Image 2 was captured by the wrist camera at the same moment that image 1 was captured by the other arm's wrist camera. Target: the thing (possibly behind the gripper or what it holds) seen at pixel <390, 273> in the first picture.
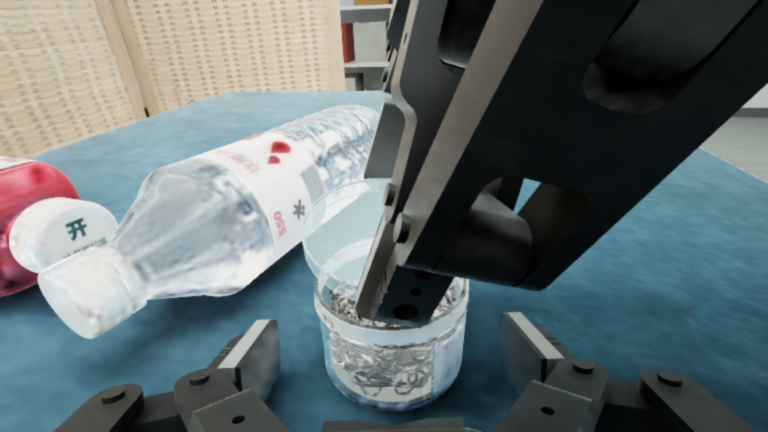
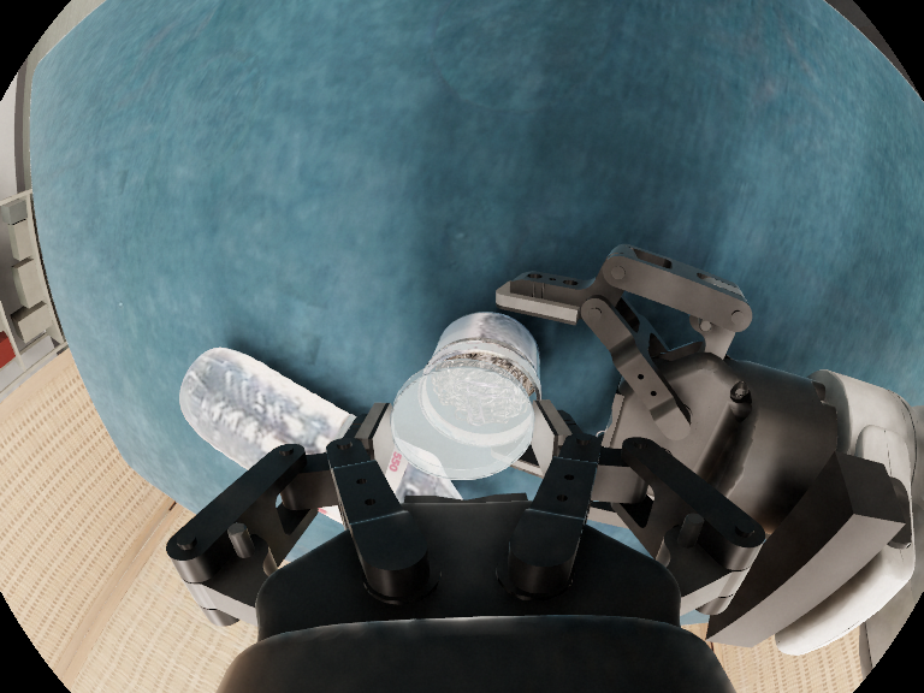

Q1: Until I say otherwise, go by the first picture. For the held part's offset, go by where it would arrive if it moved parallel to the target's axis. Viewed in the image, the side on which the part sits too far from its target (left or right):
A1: Left
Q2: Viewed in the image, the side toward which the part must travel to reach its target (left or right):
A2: Right
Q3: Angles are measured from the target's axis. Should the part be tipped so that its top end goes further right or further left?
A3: left
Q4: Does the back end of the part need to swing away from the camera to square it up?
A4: Yes
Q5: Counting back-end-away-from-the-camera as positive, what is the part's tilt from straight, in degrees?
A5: -11 degrees
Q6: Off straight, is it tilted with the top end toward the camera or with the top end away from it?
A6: Top toward
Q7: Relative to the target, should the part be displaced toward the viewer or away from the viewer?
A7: Toward the viewer
